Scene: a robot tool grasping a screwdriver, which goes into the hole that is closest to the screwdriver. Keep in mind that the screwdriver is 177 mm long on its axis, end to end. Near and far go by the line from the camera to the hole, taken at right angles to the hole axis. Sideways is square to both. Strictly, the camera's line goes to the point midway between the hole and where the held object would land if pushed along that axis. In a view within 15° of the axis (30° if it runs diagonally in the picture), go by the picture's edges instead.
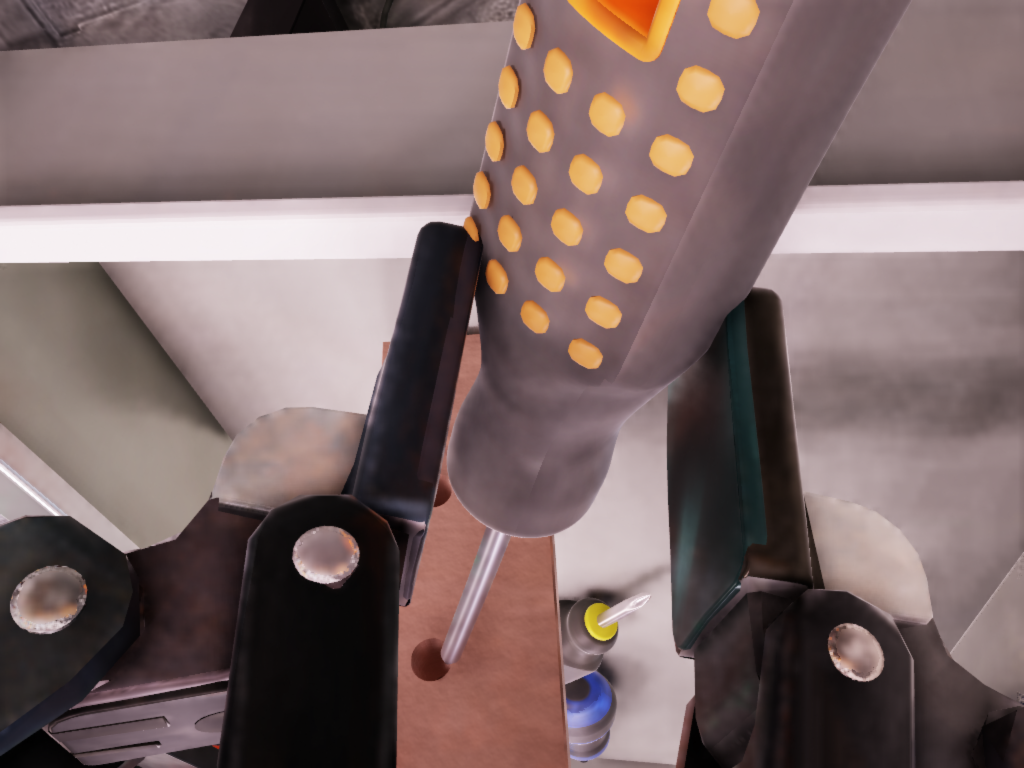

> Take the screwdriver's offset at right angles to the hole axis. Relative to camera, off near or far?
Near
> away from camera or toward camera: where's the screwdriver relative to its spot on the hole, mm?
toward camera, 5.3 mm
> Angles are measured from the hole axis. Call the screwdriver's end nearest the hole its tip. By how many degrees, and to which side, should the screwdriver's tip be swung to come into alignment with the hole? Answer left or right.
17 degrees, right
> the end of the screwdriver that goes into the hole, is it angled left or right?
left
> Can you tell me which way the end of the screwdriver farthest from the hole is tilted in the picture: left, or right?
Right
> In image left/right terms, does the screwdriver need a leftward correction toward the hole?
Yes
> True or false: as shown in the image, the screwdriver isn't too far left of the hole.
True
